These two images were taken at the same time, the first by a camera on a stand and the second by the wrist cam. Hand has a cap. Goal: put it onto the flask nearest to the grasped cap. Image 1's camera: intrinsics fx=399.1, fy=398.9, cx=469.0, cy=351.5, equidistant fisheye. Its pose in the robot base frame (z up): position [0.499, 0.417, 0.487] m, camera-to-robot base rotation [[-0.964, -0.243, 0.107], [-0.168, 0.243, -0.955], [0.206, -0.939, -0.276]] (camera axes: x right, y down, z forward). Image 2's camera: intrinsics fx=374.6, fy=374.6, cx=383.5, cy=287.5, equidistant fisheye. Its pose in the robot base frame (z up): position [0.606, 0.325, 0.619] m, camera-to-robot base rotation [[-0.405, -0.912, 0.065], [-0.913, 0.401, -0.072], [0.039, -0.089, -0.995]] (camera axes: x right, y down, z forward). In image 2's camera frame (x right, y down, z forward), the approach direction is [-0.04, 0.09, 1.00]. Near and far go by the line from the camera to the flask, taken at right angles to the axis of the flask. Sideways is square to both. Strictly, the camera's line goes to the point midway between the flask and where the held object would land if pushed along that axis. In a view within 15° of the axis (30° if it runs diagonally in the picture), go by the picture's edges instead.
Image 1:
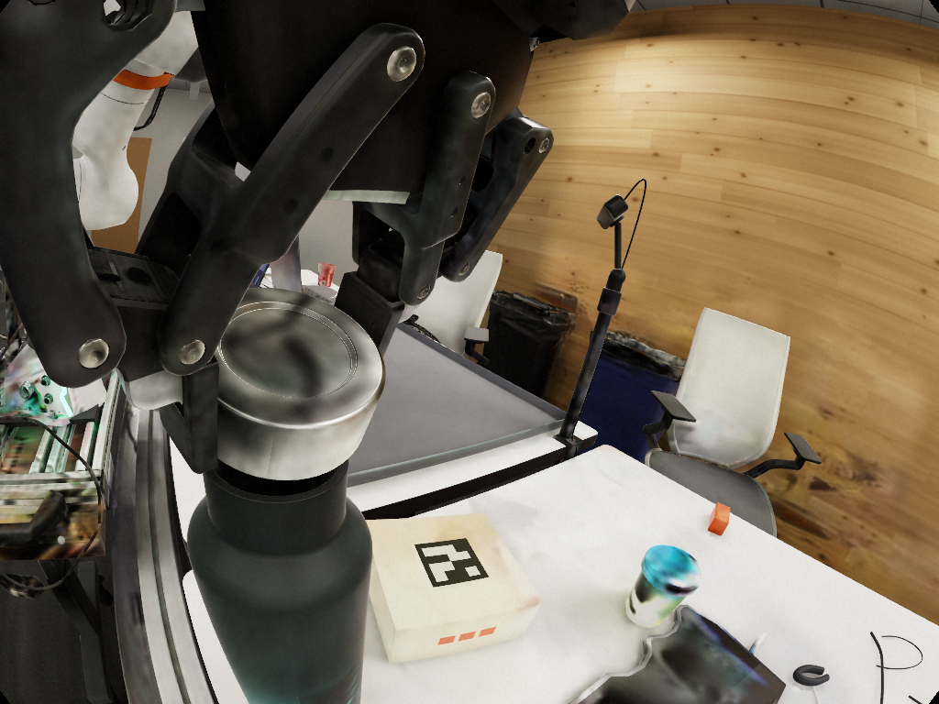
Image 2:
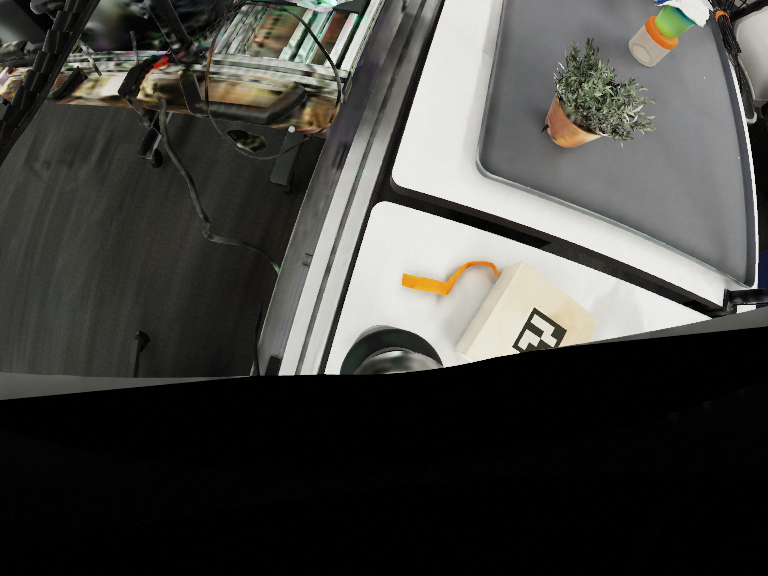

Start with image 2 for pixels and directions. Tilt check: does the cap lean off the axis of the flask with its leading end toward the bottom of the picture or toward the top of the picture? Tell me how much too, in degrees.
up, 21 degrees
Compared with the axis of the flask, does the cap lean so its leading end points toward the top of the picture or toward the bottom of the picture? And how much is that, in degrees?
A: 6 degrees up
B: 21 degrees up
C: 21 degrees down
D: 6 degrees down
B
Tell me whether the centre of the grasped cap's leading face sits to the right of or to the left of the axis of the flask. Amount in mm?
right, 0.5 mm
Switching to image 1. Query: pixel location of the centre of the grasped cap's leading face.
(276, 400)
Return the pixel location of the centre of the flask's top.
(274, 452)
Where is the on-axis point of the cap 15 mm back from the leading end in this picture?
(283, 362)
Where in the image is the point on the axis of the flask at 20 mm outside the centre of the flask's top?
(274, 395)
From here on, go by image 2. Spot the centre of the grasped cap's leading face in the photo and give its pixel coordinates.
(400, 400)
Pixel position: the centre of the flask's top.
(397, 393)
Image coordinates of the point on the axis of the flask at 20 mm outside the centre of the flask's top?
(399, 400)
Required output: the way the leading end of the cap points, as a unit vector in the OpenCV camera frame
[0.03, -0.27, 0.96]
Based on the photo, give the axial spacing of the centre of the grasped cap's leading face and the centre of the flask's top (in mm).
18.5 mm
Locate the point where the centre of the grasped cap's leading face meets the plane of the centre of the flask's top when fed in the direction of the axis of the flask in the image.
(397, 393)
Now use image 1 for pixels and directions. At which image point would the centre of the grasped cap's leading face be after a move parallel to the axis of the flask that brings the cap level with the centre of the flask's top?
(276, 452)
